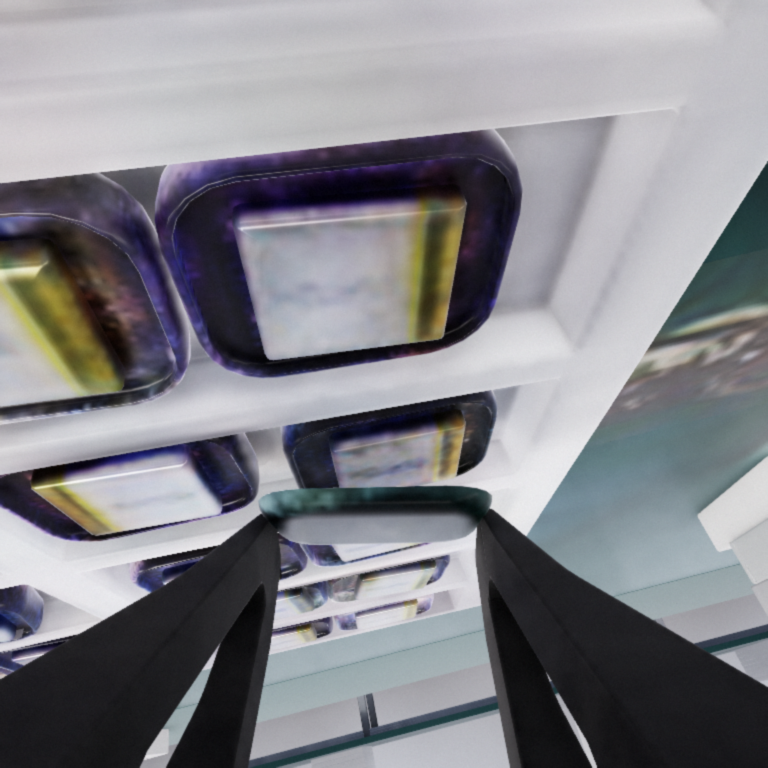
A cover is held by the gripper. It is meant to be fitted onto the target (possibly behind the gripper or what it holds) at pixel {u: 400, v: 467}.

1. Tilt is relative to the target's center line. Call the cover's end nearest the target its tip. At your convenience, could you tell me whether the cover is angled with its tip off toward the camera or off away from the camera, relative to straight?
Toward
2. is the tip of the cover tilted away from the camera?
no
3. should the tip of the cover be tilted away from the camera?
yes
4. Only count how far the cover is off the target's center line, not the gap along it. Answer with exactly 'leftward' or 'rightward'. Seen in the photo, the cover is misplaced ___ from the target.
leftward
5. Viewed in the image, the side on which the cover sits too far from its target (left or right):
Left
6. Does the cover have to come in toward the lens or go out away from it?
out
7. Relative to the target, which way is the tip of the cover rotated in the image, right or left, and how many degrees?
Right, 11.8 degrees
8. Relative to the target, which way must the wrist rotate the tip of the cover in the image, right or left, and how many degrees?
Left, 11.8 degrees
